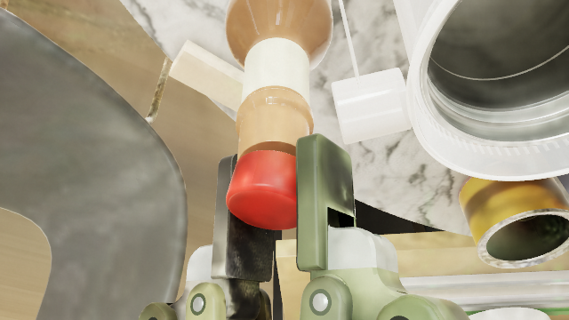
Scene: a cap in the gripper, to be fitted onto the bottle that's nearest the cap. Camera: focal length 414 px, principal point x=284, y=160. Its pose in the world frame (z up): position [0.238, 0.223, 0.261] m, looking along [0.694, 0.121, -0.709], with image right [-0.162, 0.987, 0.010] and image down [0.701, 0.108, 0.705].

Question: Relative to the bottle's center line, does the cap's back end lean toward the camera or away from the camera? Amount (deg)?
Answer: Away, 10.2°
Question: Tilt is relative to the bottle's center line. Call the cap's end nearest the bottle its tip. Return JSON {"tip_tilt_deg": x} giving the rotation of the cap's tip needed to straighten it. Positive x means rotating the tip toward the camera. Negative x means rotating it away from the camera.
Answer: {"tip_tilt_deg": -10.2}
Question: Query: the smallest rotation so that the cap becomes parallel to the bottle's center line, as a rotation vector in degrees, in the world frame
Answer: [-6, -11, 0]
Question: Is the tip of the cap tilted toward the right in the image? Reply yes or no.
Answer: yes
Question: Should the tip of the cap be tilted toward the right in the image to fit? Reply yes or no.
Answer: no
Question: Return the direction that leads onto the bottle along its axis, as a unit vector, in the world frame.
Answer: [0.00, 0.00, -1.00]
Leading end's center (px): x=275, y=175
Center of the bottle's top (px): x=273, y=168
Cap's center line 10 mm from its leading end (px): x=270, y=204
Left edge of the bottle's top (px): x=236, y=168
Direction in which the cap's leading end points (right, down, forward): [0.13, -0.81, 0.57]
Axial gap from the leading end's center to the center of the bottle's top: 2.9 mm
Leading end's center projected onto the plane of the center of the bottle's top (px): x=275, y=168
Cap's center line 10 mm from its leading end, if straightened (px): x=275, y=201
